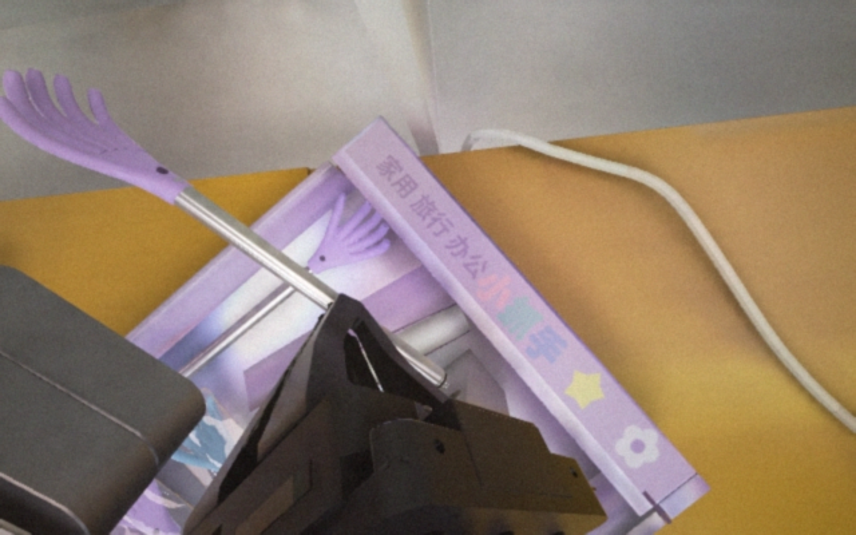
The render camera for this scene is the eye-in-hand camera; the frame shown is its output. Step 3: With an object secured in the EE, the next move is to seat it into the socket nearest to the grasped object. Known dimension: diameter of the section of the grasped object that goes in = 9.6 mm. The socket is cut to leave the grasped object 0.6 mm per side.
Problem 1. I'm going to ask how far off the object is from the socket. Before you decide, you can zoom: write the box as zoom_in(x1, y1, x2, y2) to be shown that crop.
zoom_in(380, 320, 520, 460)
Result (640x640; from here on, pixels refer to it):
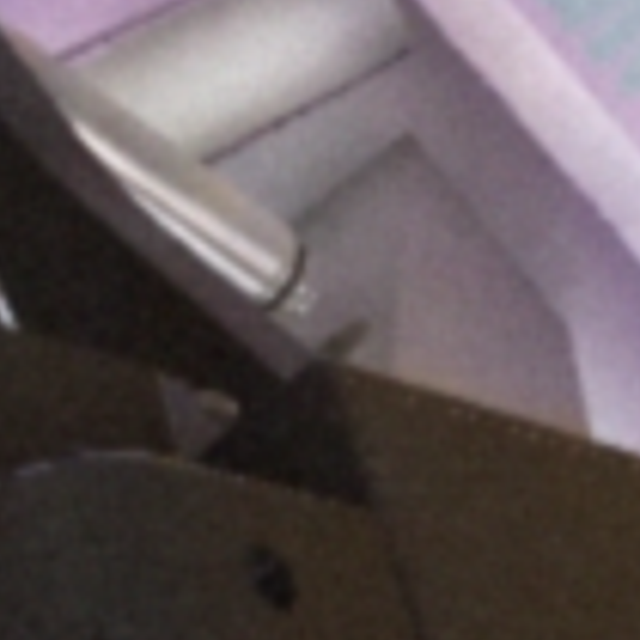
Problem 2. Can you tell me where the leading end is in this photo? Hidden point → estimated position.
(312, 300)
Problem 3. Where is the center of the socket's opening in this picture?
(329, 354)
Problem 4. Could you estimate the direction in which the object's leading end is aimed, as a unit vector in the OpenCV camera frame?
[0.76, 0.60, 0.23]
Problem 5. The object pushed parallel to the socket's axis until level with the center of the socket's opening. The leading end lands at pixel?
(344, 340)
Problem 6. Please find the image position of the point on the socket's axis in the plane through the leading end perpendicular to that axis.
(298, 314)
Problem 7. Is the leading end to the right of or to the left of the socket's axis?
Right
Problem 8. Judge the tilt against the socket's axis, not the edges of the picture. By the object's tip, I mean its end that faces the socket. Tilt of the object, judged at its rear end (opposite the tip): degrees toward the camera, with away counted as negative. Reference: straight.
15°
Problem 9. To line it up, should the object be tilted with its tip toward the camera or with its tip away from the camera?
Tilt it 15° with its tip toward the camera.
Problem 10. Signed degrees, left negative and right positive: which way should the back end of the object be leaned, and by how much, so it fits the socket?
+15°
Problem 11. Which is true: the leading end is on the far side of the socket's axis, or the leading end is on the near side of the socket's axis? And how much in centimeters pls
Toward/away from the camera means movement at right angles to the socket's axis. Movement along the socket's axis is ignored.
Unclear from this view: probably between 0.3 cm to the near side and 0.8 cm to the far side. I'd look again from closer, or from another side.
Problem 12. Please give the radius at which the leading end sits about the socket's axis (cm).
0.2 cm
